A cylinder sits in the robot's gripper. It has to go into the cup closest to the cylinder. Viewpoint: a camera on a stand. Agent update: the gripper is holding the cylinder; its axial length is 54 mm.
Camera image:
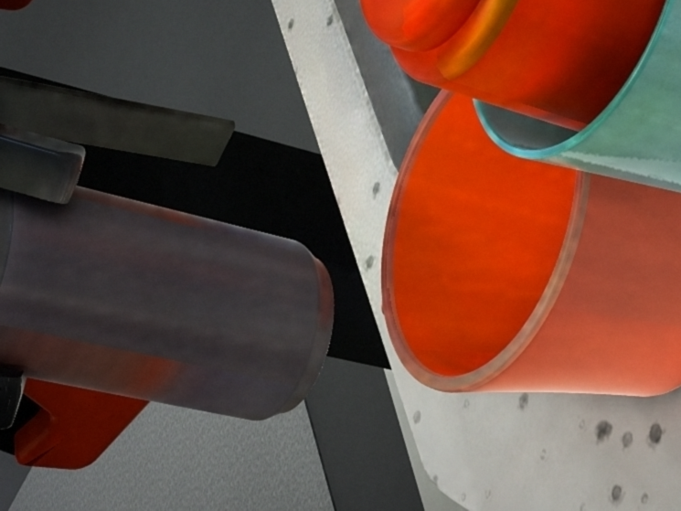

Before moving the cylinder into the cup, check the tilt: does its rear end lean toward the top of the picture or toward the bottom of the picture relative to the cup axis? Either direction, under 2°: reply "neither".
neither
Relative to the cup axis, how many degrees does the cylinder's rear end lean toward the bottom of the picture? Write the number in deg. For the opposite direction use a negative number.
0.4
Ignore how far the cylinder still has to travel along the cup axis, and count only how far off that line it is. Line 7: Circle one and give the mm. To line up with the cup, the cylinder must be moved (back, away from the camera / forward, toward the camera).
Back, away from the camera, 6 mm
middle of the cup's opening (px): (474, 211)
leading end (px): (294, 334)
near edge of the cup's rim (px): (565, 228)
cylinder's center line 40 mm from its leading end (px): (42, 278)
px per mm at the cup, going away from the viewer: 3.2
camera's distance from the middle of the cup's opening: 29.5 cm
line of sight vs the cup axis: 59.2°
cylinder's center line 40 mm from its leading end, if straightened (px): (42, 276)
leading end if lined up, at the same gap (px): (320, 167)
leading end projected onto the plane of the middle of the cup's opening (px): (452, 371)
